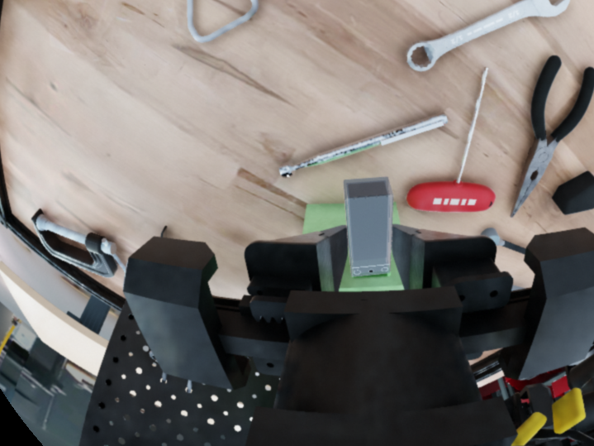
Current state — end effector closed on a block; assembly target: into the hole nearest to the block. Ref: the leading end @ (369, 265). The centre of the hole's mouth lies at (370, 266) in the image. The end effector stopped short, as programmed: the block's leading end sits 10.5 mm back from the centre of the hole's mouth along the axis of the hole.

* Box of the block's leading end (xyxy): [349, 253, 390, 277]
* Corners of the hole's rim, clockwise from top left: (351, 256), (388, 255), (391, 276), (352, 278)
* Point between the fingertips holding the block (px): (369, 228)
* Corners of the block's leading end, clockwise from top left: (349, 257), (386, 253), (390, 273), (351, 277)
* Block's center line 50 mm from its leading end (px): (367, 207)
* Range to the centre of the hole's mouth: 22.1 cm
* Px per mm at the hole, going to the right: 1.5
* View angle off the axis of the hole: 38°
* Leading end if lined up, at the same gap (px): (370, 256)
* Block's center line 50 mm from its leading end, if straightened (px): (369, 207)
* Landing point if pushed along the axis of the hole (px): (369, 275)

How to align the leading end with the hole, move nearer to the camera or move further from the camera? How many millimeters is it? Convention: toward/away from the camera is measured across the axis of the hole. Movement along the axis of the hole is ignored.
Further, 7.4 mm

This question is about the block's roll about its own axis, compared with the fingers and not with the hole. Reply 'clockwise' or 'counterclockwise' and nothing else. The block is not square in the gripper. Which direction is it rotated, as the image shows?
counterclockwise

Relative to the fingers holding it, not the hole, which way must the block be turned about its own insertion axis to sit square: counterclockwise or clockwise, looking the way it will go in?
Clockwise

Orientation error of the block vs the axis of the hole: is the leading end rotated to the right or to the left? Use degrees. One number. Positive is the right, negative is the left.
+1

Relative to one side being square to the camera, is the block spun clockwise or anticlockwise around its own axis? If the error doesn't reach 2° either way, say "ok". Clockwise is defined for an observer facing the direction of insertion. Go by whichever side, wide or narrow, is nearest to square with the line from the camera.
Anticlockwise

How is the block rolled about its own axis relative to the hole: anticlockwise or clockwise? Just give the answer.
Anticlockwise

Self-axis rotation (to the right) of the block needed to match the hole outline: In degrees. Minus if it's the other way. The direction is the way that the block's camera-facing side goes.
-3

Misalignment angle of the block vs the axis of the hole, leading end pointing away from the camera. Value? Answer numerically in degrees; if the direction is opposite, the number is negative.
0
